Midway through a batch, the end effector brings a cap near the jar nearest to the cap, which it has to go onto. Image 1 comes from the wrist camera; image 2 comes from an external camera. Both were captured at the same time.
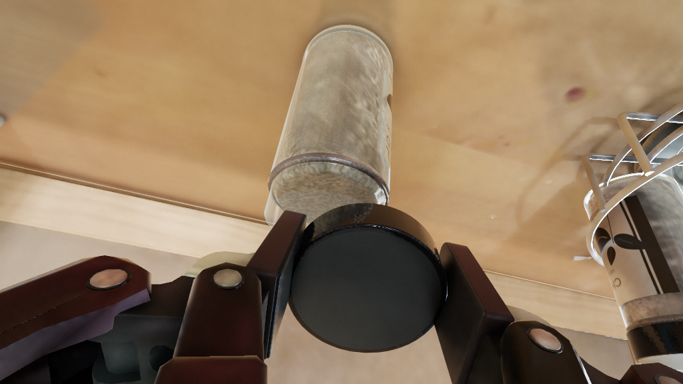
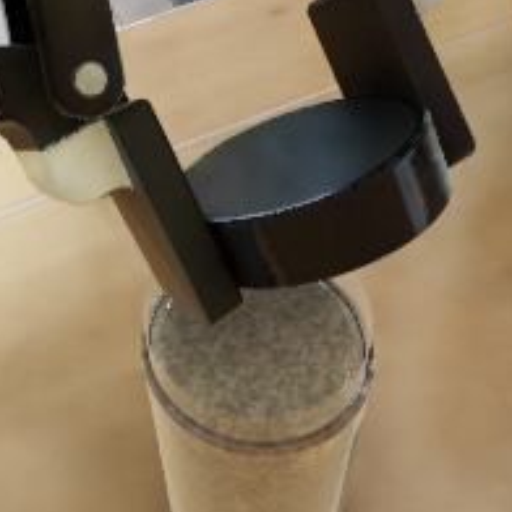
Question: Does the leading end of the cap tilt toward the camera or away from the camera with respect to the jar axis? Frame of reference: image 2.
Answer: Toward
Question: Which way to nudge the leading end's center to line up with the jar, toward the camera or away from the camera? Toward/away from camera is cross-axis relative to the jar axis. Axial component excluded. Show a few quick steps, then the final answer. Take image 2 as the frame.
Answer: Image 2: leading end at [313, 215], jar at [254, 310]
Image 1: leading end at [365, 268], jar at [323, 224]
Let g be the gap along the axis, d the offset away from image 2's camera, and s the offset to the right in image 2
s ≈ 9.2 mm
In image 2 it looks 16.8 mm out along the axis: 0.53 g + 0.84 d - 0.05 s = 16.8
In image 1 it looks 11.1 mm out along the axis: 0.88 g - 0.36 d + 0.31 s = 11.1
Solving: g = 14.1 mm, d = 11.6 mm
Answer: Toward
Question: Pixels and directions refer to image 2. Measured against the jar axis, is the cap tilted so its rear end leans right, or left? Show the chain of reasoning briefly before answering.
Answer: Leading end at [313, 215]
10 mm back along its center line: [294, 165]
If it were straight, that would be at [317, 176]
The difference has a component of 23.5 px left
At about 6.27 px/mm, that's 23.5 / 6.27 = 3.7 mm
Its rear end leans asin(3.7 / 10) = 22° that way, so its leading end points right
Answer: Left
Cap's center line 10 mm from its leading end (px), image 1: [365, 289]
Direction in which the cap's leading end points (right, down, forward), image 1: [0.06, -0.40, 0.91]
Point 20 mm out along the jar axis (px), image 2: [254, 243]
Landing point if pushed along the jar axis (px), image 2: [309, 263]
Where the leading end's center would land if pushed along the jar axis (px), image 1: [367, 227]
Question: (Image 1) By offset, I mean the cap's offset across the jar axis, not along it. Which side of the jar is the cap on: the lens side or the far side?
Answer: the lens side
